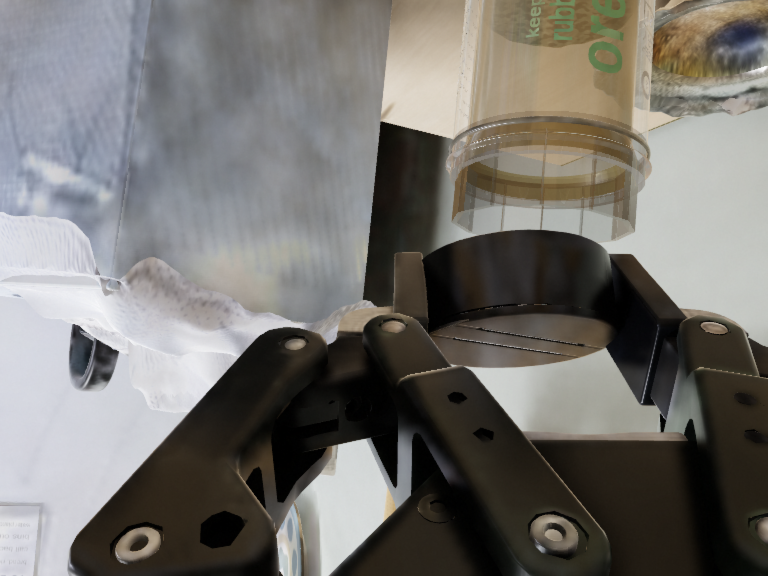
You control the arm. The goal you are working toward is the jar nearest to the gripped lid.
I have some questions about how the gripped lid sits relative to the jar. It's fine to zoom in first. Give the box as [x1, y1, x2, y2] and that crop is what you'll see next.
[280, 130, 710, 560]
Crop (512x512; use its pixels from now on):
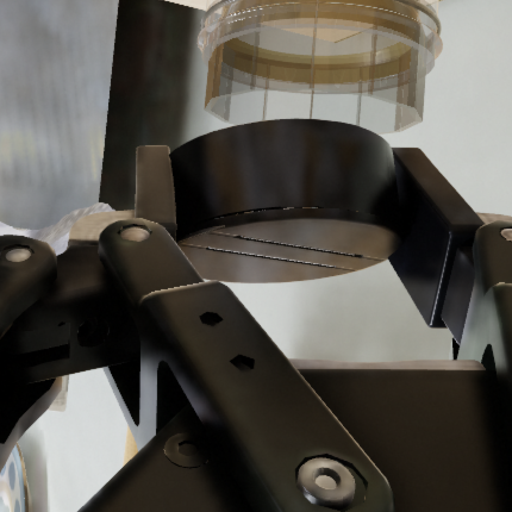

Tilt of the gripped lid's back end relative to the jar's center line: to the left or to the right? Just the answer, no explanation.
Right

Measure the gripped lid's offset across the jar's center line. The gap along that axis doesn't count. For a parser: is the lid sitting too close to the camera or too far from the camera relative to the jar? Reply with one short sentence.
It is too far from the camera.

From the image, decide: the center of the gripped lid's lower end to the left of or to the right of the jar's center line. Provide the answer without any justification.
Left

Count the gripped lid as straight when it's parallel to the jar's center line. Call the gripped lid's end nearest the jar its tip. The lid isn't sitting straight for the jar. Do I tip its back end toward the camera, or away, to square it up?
Away

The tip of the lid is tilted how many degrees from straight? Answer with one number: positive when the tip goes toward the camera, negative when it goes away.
-13°
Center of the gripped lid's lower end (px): (272, 168)
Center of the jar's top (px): (309, 116)
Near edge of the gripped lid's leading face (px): (269, 119)
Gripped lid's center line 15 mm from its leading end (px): (278, 234)
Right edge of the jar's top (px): (421, 122)
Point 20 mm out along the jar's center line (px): (302, 212)
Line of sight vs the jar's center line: 77°
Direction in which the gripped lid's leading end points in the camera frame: [-0.01, -0.93, 0.36]
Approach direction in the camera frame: [0.11, -0.99, 0.12]
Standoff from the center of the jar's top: 1.01 cm
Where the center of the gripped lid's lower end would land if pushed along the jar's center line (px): (276, 123)
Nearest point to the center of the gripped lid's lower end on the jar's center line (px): (305, 163)
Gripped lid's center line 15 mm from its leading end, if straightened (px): (266, 236)
